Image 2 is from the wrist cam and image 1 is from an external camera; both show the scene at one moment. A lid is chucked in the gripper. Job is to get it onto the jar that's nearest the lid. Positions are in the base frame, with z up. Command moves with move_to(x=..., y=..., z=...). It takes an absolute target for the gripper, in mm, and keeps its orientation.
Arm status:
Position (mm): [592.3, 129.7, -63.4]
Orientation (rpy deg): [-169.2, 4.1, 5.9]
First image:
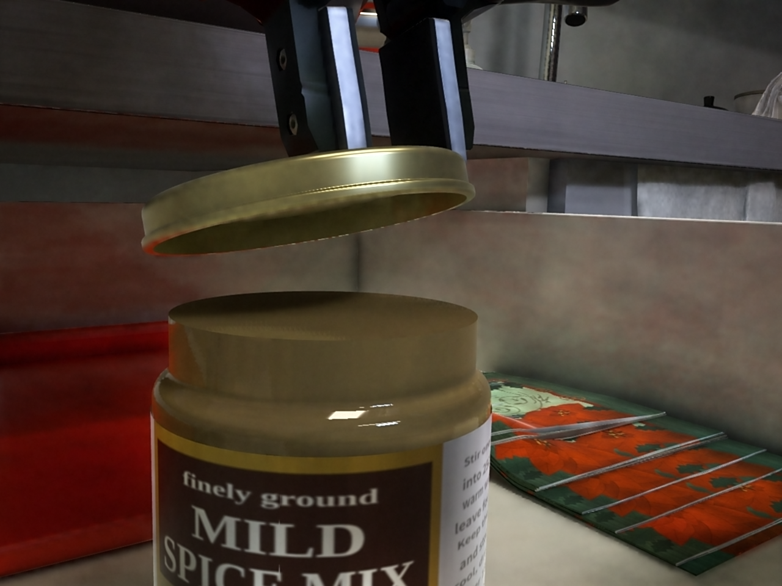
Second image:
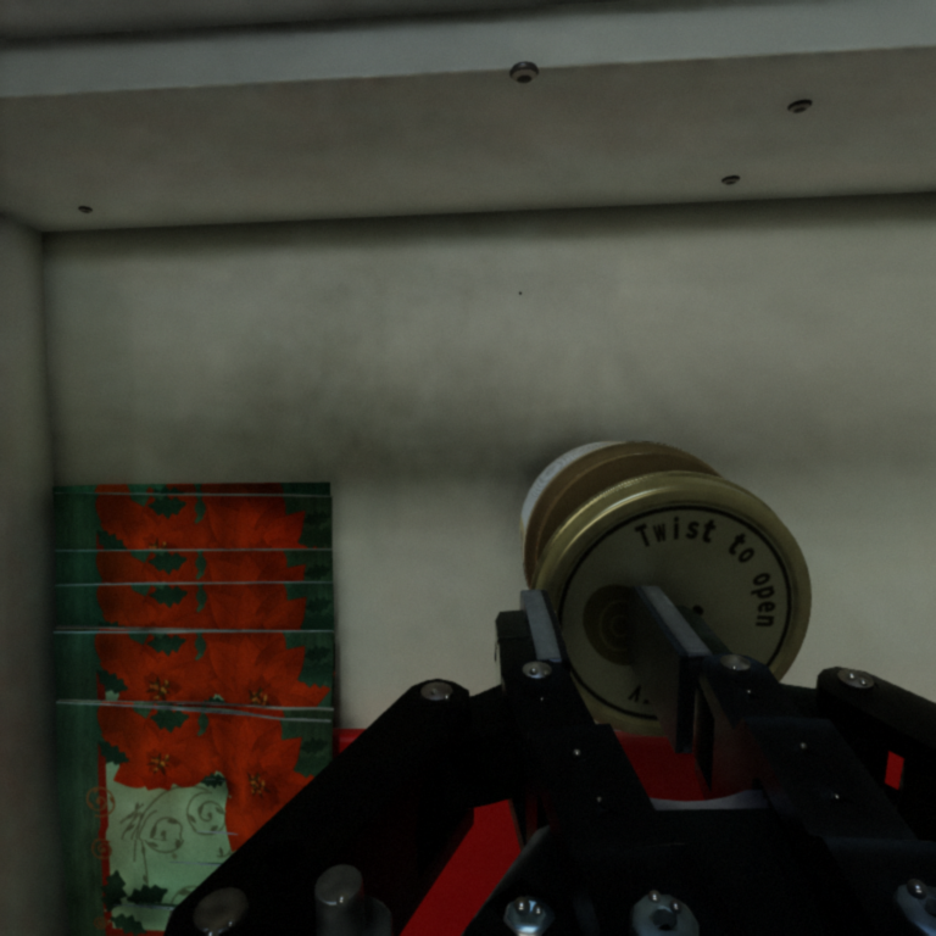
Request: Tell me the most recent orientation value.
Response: [-169.2, 4.1, 5.9]
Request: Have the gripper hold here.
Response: move_to(x=592.3, y=129.7, z=-63.4)
